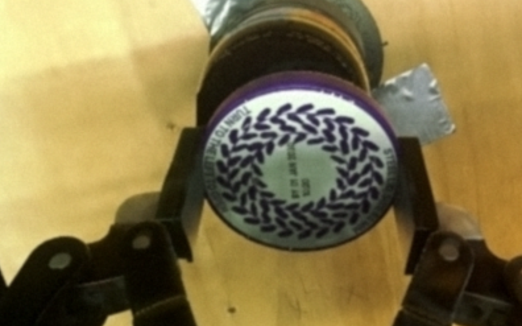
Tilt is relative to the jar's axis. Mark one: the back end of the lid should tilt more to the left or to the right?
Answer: left
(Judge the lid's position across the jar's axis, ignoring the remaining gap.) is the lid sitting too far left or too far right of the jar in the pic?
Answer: too far right
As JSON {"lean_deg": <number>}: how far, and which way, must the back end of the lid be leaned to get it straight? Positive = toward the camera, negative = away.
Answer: {"lean_deg": 13}
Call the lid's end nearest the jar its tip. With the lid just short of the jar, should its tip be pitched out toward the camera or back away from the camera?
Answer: Back away from the camera
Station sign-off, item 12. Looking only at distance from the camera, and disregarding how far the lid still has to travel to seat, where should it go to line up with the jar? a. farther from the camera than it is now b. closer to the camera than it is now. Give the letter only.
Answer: b
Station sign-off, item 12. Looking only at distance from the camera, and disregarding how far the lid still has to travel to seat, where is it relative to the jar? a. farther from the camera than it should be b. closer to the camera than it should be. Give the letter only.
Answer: a
